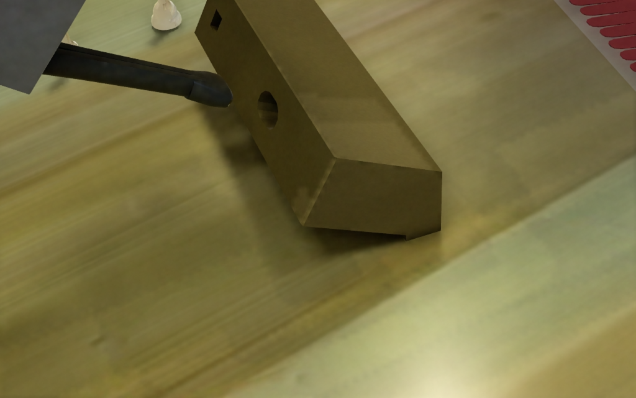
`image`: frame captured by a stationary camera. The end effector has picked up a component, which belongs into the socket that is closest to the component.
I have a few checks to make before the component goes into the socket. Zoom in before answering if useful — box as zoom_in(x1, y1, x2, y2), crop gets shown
zoom_in(50, 0, 340, 290)
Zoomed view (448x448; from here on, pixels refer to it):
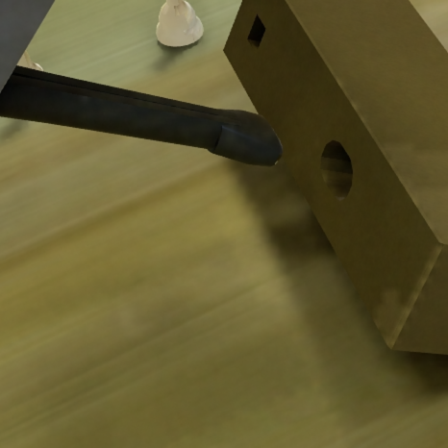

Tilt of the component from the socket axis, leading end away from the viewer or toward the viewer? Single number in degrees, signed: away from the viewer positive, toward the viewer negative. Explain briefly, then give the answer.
If it were straight, the component would be seen about 64° from end-on
It's seen about 63° from end-on
Its tail end leans 64 - 63 = 1° toward the viewer, so its leading end points away from the viewer
Answer: 1

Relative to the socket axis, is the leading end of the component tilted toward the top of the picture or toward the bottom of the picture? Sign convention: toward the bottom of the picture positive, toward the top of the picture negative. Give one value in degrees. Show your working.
Leading end at [273, 142]
30 mm back along its center line: [126, 115]
If it were straight, that would be at [125, 118]
The difference has a component of 2.9 px toward the top of the picture
At about 5.55 px/mm, that's 2.9 / 5.55 = 0.5 mm
Its tail end leans asin(0.5 / 30) = 1° that way, so its leading end points toward the bottom of the picture
Answer: 1
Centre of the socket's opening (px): [336, 169]
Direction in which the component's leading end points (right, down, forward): [0.84, 0.10, 0.54]
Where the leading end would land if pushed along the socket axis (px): [340, 153]
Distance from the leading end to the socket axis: 3.3 mm
